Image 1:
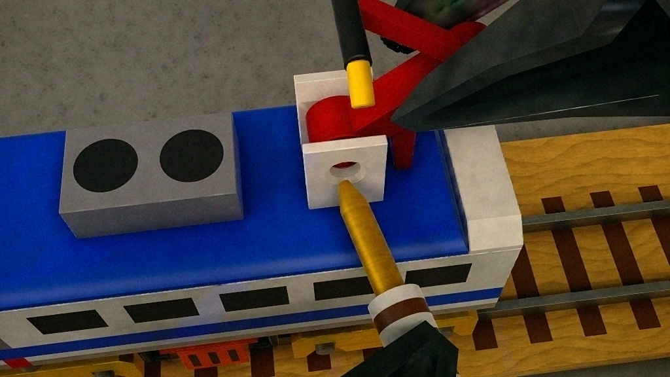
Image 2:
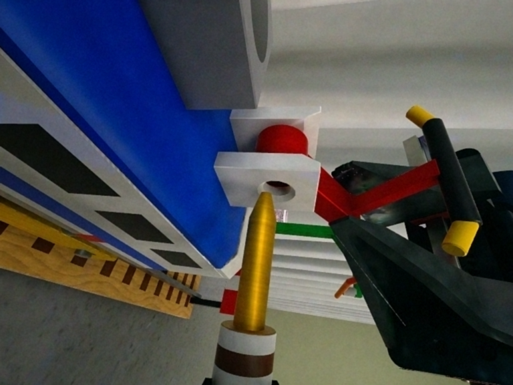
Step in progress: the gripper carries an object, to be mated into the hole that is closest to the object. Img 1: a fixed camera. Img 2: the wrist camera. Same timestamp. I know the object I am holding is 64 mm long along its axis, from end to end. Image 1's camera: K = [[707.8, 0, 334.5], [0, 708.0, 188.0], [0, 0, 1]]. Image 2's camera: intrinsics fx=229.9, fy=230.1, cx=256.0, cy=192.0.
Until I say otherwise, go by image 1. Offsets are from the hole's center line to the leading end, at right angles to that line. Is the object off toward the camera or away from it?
away
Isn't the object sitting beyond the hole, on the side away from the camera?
Yes
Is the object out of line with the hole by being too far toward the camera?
No
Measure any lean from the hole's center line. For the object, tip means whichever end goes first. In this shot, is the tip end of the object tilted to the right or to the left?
It's tilted to the left.
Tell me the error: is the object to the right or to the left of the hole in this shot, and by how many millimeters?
To the left, 1 millimeter
